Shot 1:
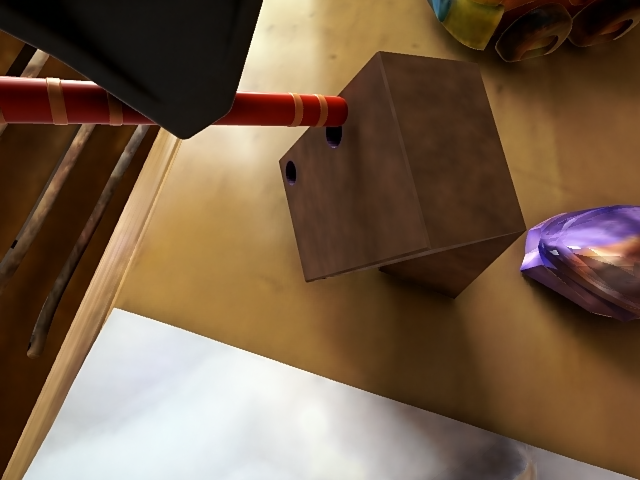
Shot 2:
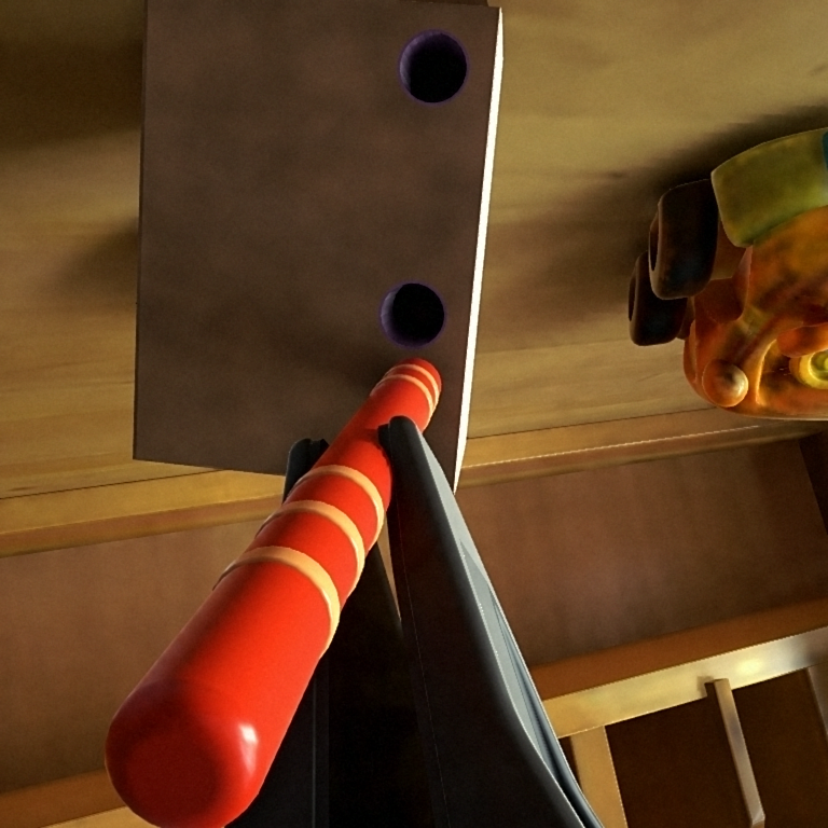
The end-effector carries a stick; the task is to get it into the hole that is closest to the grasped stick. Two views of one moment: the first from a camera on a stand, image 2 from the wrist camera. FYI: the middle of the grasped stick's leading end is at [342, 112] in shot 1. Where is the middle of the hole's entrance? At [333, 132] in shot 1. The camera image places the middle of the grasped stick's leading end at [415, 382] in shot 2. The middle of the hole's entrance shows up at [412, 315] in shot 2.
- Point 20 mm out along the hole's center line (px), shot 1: [266, 132]
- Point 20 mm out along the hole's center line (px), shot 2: [394, 329]
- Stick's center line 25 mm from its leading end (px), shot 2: [386, 429]
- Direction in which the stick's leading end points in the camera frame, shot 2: [0.12, -0.23, 0.97]
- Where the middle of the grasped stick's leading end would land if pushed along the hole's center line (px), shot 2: [416, 380]
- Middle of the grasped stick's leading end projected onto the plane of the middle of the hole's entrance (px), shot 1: [348, 112]
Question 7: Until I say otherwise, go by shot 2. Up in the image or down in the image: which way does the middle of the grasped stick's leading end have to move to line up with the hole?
Up
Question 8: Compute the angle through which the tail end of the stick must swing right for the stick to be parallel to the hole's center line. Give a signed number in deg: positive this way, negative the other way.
1.3
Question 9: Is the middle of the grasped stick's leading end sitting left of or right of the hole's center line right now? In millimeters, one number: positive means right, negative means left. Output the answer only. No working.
0.6
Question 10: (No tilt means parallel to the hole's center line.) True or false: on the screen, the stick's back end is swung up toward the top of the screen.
False
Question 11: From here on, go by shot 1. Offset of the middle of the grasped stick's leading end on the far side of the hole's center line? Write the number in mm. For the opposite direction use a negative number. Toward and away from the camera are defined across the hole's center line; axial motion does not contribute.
-7.1
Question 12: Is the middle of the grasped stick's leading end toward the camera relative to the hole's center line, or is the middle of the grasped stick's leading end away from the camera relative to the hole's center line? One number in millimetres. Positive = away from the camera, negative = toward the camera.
-7.1
